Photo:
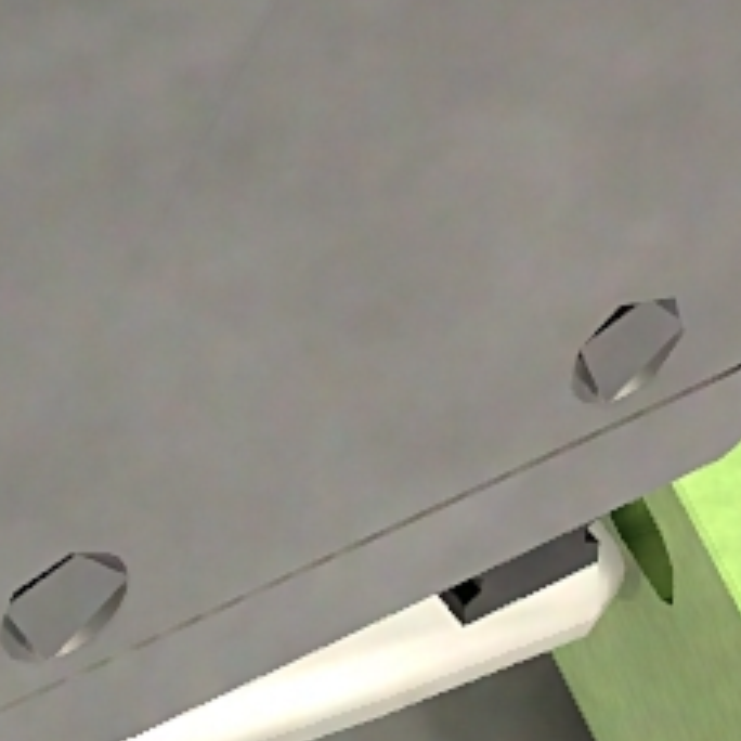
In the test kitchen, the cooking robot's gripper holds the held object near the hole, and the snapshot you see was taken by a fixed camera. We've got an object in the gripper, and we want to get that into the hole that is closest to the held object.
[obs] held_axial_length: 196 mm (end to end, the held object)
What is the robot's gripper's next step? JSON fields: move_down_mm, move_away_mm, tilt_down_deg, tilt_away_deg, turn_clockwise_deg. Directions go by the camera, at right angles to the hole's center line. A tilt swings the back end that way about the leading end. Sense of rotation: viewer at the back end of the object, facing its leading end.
{"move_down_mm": -0.8, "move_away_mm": -1.8, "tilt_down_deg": 0, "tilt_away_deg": 15, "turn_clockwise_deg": 0}
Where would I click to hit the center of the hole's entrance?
[622, 499]
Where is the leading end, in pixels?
[587, 521]
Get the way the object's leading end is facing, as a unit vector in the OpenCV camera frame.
[0.83, -0.29, 0.47]
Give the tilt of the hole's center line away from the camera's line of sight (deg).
75°
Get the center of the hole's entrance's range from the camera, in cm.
30.8 cm
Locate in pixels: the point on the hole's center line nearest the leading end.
[589, 510]
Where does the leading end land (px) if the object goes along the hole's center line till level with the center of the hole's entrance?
[620, 509]
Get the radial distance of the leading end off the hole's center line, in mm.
2.0 mm
